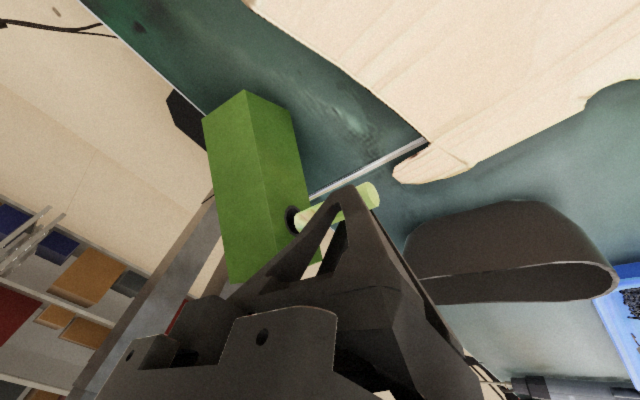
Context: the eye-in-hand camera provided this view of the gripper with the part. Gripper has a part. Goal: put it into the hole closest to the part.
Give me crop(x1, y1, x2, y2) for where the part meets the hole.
crop(250, 170, 350, 270)
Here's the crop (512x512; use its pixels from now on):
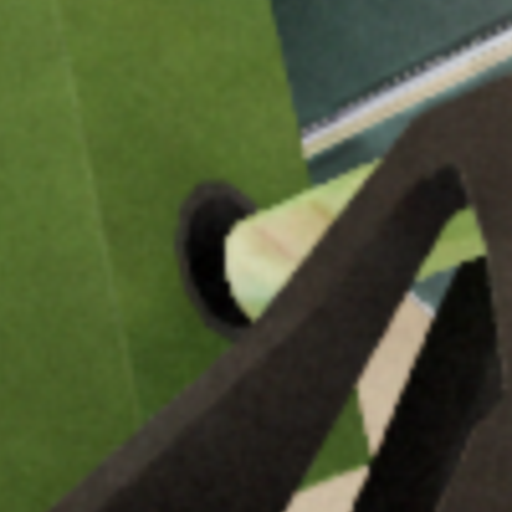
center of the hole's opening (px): (230, 260)
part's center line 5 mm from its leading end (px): (289, 265)
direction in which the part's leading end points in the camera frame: [-0.80, 0.37, 0.48]
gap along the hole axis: 7.3 mm
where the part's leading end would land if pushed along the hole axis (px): (210, 292)
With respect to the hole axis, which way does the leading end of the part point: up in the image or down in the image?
down
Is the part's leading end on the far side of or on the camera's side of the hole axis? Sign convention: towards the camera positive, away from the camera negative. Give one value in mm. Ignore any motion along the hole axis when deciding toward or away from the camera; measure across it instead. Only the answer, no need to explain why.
+5.7
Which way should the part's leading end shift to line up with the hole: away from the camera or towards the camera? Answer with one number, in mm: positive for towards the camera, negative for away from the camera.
-5.7
